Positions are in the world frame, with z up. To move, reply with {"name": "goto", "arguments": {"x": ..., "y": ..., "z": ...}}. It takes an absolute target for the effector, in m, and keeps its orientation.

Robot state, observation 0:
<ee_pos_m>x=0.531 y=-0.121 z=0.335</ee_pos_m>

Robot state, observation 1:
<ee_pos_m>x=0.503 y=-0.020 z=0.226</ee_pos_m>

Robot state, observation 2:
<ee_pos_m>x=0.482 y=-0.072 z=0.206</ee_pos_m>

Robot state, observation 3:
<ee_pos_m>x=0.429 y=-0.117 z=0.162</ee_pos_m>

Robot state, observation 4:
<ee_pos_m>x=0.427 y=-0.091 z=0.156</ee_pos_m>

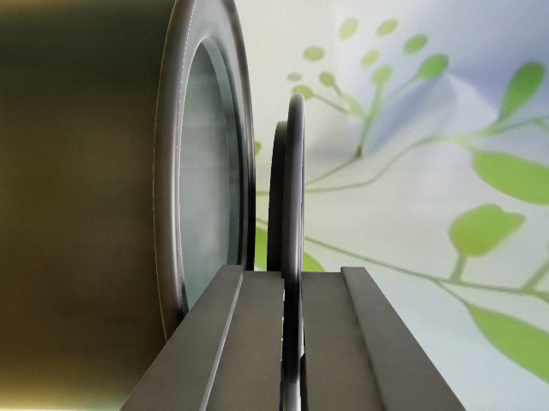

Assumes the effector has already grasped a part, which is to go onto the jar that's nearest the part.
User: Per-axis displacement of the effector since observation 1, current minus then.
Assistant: x=-0.076 y=-0.071 z=-0.070

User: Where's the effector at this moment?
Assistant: x=0.427 y=-0.091 z=0.156
